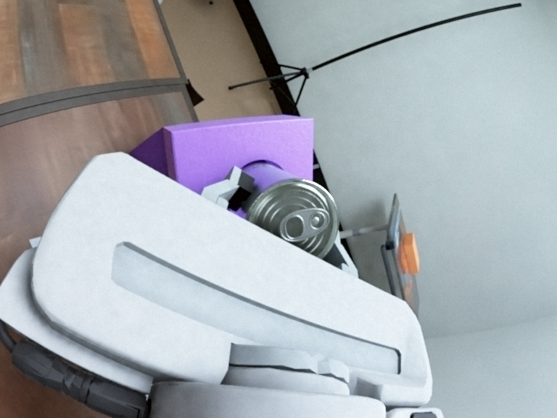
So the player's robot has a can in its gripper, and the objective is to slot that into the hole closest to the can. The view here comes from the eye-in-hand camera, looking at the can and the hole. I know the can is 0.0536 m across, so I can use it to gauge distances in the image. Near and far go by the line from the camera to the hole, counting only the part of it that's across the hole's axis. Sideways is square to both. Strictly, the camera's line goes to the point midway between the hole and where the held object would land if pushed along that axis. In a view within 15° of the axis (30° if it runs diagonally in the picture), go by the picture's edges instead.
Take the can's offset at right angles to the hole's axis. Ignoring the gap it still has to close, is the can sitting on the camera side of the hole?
Yes
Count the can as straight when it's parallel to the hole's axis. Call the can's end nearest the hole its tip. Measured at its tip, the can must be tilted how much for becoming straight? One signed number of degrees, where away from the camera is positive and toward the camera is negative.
-16°
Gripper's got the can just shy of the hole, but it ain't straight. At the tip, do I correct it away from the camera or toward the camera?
Toward
